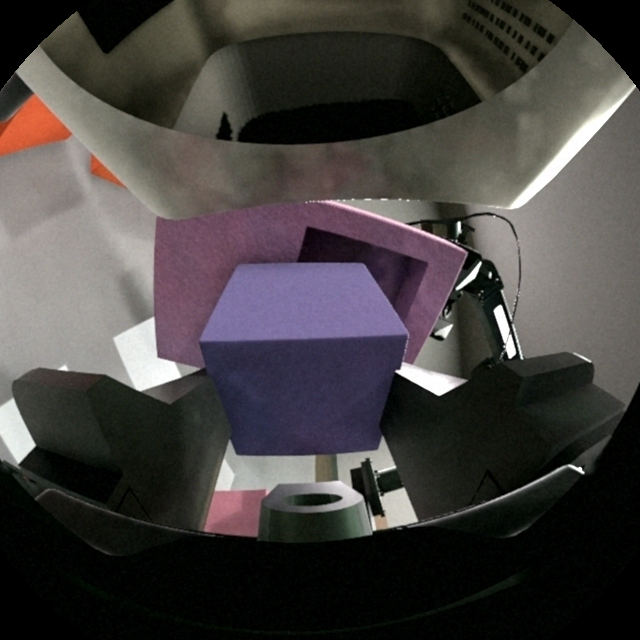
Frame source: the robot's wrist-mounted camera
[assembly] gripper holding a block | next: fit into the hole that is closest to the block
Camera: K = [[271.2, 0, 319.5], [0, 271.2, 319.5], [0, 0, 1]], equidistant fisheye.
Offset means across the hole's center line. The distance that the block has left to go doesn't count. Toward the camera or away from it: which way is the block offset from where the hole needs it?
Away
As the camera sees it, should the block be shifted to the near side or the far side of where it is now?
the near side
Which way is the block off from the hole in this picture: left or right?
left
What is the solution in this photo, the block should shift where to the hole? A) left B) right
B
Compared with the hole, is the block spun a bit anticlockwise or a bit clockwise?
anticlockwise
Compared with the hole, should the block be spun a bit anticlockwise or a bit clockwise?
clockwise
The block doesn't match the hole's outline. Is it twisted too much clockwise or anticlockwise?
anticlockwise
